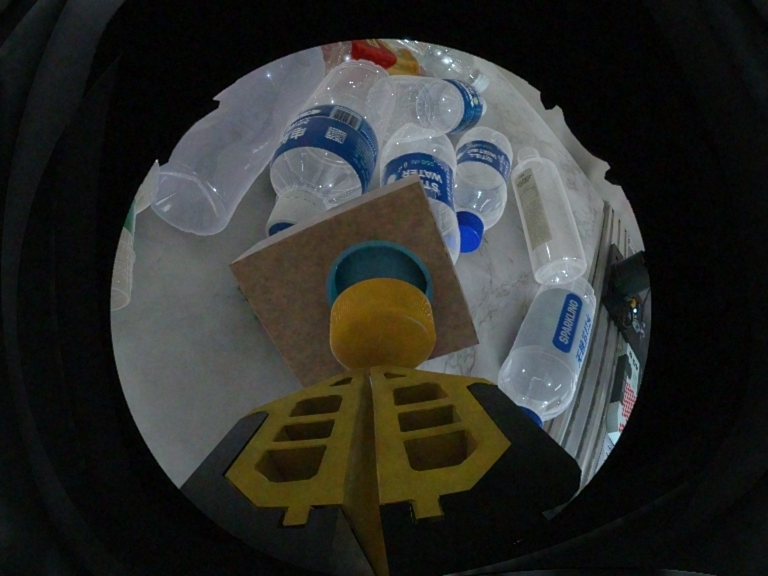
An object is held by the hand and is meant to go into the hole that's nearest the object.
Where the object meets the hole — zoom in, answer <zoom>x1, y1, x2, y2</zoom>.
<zoom>290, 200, 500, 410</zoom>
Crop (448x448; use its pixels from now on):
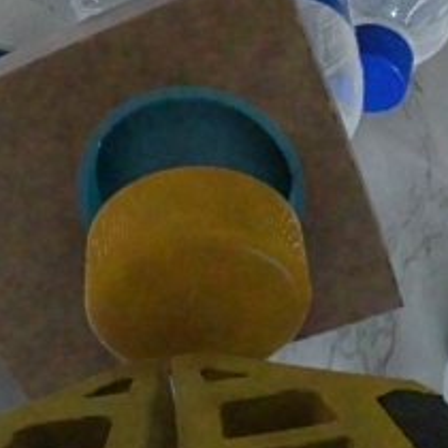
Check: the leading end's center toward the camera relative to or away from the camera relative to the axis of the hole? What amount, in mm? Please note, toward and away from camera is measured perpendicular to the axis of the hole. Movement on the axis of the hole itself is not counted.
away, 1.5 mm
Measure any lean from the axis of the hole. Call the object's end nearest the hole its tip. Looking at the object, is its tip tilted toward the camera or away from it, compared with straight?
toward
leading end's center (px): x=195, y=251
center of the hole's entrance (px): x=189, y=197
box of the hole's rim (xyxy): [86, 98, 293, 286]
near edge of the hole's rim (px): x=208, y=99
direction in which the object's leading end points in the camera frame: [-0.05, -0.63, 0.78]
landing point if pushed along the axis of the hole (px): x=202, y=209
